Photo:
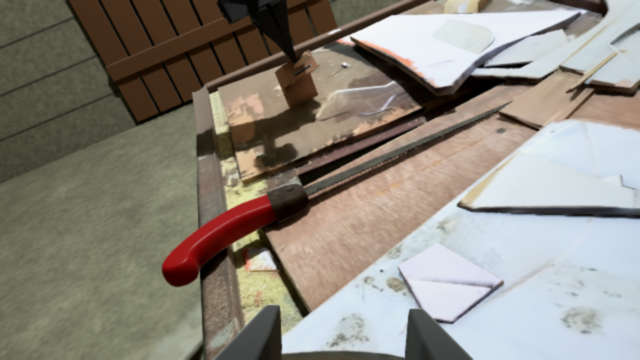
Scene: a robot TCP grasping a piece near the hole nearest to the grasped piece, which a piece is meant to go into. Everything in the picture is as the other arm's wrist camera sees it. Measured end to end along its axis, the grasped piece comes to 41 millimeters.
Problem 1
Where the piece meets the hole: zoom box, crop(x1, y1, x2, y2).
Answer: crop(250, 20, 350, 120)
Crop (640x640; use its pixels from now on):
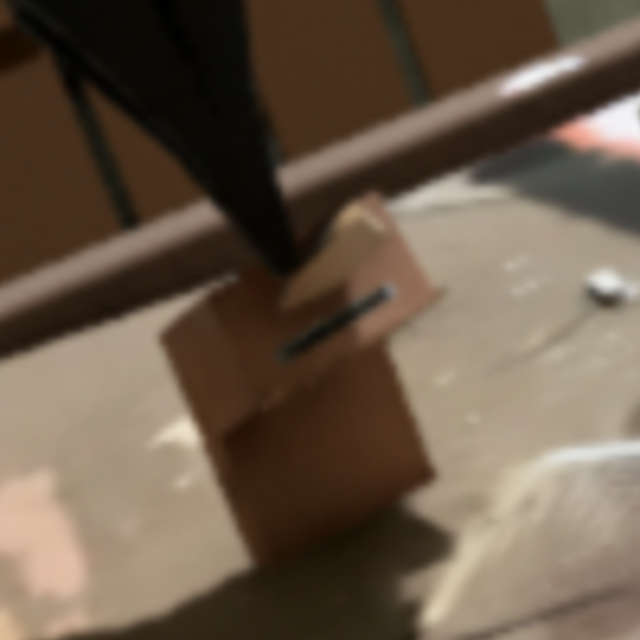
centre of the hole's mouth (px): [335, 322]
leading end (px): [319, 291]
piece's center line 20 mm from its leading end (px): [338, 251]
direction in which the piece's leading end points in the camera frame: [-0.22, 0.18, 0.96]

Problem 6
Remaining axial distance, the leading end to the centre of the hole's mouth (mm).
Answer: Can't tell exactly from this far: roughly 0 to 25 mm. A closer look would help.
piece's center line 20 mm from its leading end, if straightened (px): [346, 270]
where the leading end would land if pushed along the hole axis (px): [316, 293]

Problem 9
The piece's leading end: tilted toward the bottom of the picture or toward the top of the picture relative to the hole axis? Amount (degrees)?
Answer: 10.5° down

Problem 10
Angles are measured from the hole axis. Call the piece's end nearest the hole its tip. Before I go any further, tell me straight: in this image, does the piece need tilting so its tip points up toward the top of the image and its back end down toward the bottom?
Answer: Yes

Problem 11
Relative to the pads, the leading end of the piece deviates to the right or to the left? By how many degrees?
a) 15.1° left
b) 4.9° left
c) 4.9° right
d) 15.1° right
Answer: a

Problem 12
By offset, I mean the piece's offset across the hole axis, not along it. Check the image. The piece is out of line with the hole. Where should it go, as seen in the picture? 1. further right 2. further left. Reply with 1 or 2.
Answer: 1

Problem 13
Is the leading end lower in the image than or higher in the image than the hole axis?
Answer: higher

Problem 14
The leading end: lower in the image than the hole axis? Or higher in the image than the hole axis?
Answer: higher
